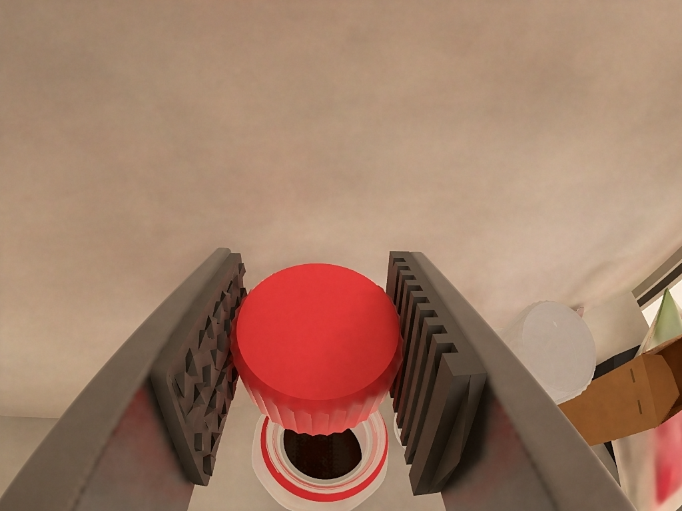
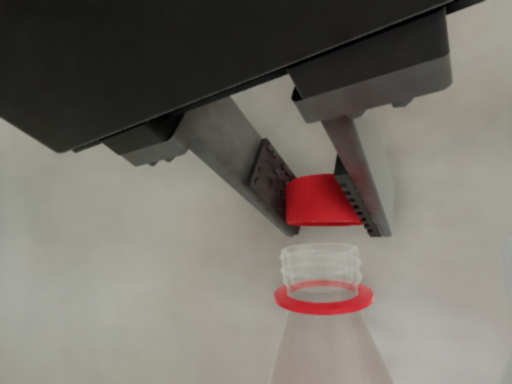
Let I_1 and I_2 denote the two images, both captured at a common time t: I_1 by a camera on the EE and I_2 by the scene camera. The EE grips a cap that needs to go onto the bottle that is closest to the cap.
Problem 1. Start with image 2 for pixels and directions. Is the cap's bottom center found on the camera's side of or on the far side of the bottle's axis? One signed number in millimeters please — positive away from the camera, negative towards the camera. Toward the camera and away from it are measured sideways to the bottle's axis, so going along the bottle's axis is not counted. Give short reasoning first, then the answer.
Bottom at (326,224), bottle at (318,248)
Gap along the axis ≈ 6.9 mm
Pushed straight on, it lands at (328,242)
Its miss has a component of 6.0 px away from the camera
Scale that way ≈ 0.45 px/mm
Offset = 6.0 / 0.45 = 13.3 mm
Answer: 13.3
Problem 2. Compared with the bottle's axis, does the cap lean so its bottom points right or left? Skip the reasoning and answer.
left
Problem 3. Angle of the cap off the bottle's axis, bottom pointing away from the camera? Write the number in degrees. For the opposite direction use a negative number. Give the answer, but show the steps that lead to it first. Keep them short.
If it were straight, the cap would be seen about 85° from end-on
It's seen about 94° from end-on
Its back end leans 94 - 85 = 9° away from the camera, so its bottom points towards the camera
Answer: -9
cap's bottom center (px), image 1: (317,366)
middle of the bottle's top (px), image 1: (326,435)
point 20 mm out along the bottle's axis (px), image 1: (331,424)
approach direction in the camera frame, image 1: [-0.07, 0.57, 0.82]
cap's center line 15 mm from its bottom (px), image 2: (325,185)
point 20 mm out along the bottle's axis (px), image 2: (313,189)
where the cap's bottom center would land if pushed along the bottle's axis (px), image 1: (317,374)
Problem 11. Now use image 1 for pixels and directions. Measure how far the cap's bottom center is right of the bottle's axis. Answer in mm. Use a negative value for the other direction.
-2.3
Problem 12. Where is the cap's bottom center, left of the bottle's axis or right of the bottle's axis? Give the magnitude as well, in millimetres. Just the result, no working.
left, 2.3 mm
